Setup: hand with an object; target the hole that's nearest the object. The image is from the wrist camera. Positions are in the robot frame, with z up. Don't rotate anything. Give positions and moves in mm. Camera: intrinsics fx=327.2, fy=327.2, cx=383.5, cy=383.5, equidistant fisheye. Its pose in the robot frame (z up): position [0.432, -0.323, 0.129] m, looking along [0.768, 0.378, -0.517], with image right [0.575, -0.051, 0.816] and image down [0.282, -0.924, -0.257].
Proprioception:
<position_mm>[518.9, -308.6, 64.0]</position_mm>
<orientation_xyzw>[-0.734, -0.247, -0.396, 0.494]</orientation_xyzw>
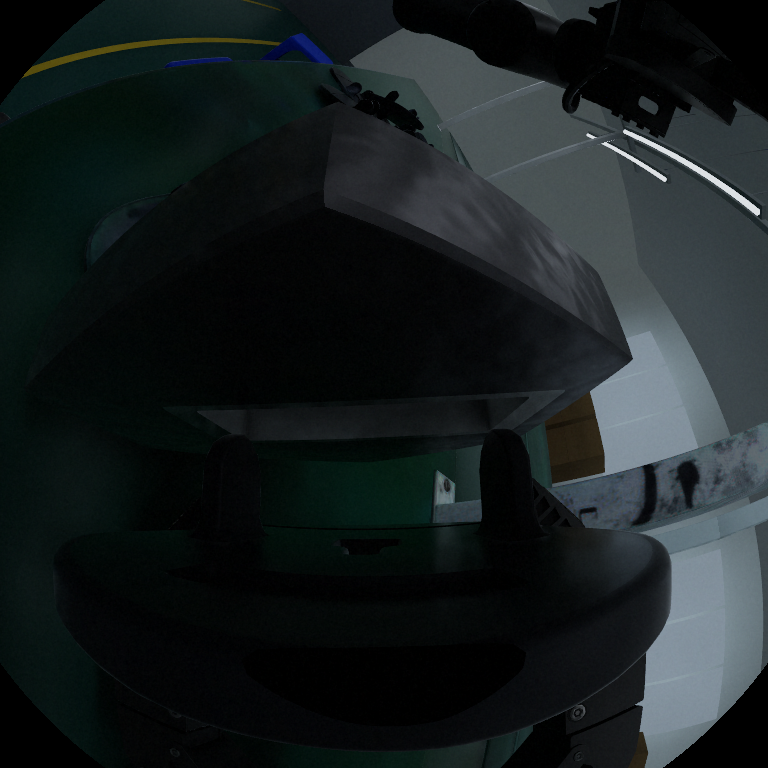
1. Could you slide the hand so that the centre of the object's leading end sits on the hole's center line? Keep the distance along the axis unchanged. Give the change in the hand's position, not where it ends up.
[2.4, 0.0, -2.3]
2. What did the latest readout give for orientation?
[-0.734, -0.247, -0.396, 0.494]
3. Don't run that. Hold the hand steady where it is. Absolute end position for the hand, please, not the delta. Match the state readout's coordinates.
[518.9, -308.6, 64.0]
